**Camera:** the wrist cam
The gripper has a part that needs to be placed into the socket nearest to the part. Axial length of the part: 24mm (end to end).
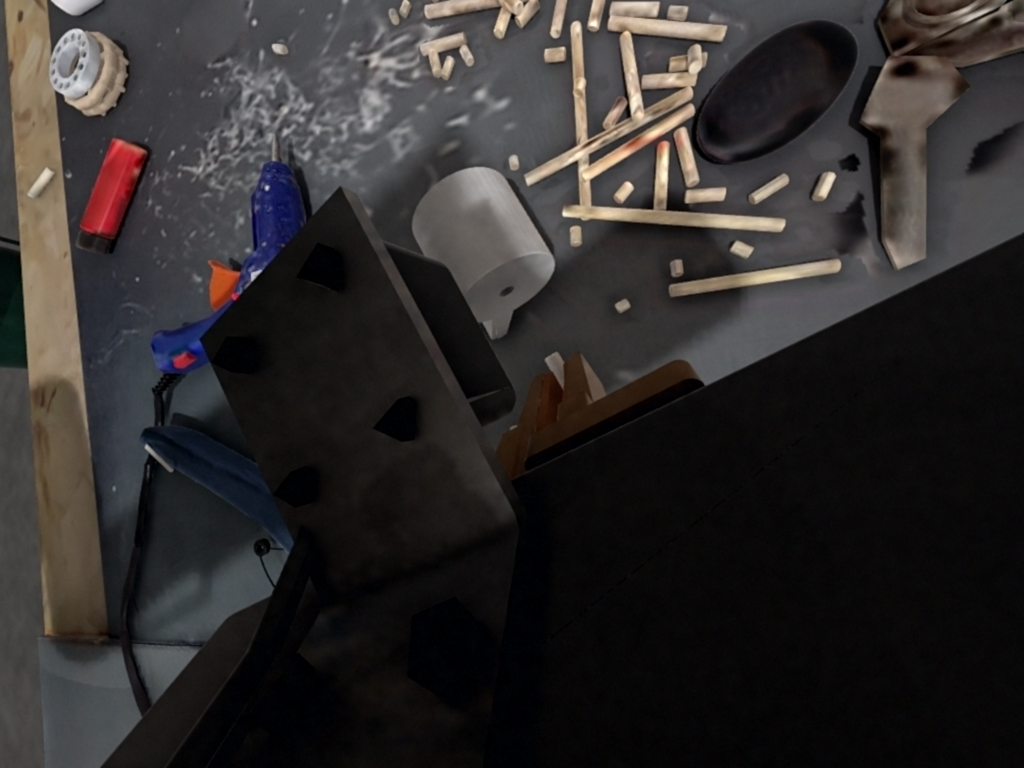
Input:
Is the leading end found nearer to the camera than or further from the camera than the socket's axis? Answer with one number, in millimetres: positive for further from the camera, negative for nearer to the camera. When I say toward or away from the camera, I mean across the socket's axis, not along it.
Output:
-6.1

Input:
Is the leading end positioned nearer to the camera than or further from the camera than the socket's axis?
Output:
nearer

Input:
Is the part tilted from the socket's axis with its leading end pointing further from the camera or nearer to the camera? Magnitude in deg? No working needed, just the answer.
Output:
7° nearer

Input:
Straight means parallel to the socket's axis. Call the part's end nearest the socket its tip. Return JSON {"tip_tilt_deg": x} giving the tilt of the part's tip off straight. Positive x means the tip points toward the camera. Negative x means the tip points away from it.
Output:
{"tip_tilt_deg": 7}

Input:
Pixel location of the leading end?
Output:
(551, 355)

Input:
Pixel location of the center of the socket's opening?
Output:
(506, 291)

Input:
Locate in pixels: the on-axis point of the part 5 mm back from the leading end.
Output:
(558, 369)

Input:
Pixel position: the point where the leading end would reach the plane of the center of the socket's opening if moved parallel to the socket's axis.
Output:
(508, 281)

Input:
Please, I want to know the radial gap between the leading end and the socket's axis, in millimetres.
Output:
6.5
